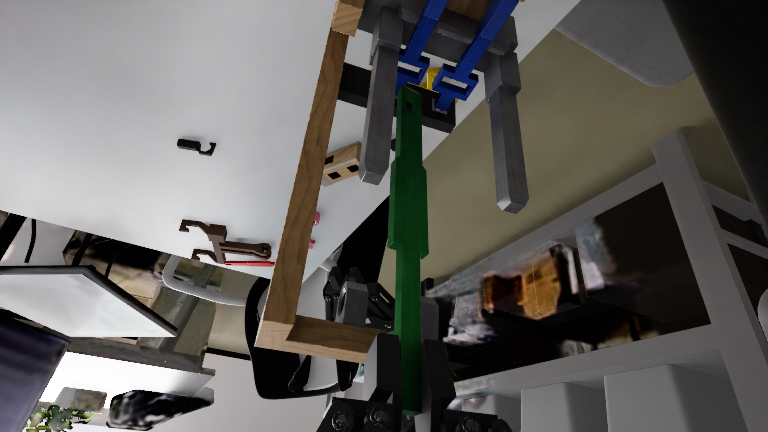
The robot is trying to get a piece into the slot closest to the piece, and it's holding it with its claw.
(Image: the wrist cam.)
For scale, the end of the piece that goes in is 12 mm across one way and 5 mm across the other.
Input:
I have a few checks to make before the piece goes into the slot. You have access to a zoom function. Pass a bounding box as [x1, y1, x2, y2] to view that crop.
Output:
[340, 30, 460, 150]
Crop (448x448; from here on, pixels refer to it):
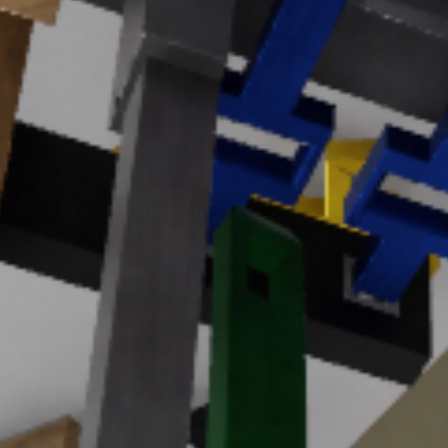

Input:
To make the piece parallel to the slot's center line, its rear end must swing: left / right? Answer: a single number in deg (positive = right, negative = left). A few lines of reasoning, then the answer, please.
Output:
Leading end at (258, 222)
30 mm back along its center line: (257, 362)
If it were straight, that would be at (248, 378)
The difference has a component of 7.8 px right
At about 7.61 px/mm, that's 7.8 / 7.61 = 1.0 mm
Its rear end leans asin(1.0 / 30) = 2° that way, so its leading end points left
So: -2

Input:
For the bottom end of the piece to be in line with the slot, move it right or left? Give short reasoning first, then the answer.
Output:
Leading end at (258, 222), slot at (246, 148)
Gap along the axis ≈ 18.2 mm
Pushed straight in, it lands at (264, 137)
Its miss has a component of 17.5 px right
Scale that way ≈ 6.72 px/mm
Offset = 17.5 / 6.72 = 2.6 mm
So: Left

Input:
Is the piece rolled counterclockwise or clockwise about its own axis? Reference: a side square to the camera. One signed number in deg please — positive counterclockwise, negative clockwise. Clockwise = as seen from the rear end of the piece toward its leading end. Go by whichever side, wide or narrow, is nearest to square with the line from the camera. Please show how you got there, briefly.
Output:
Across its leading end, its midline runs from (228, 207) to (289, 237)
Square to the camera, that would run from (223, 222) to (294, 222)
So it's rolled about 31° clockwise
So: -31

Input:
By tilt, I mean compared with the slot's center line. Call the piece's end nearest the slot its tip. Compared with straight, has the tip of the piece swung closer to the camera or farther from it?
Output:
farther

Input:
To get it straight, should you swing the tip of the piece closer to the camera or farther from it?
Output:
closer

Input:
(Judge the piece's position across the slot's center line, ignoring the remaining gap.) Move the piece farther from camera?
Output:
Yes

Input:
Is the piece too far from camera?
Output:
No

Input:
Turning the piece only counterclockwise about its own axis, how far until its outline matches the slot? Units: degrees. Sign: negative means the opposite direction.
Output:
10

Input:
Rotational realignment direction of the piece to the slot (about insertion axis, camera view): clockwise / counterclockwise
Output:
counterclockwise

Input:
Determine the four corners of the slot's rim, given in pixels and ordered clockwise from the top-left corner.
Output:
(198, 111), (310, 148), (292, 183), (182, 148)

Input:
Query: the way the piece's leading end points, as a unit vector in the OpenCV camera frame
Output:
[0.04, -0.79, 0.61]

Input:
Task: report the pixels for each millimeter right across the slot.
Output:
6.7

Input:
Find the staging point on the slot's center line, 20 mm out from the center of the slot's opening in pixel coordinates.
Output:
(239, 241)
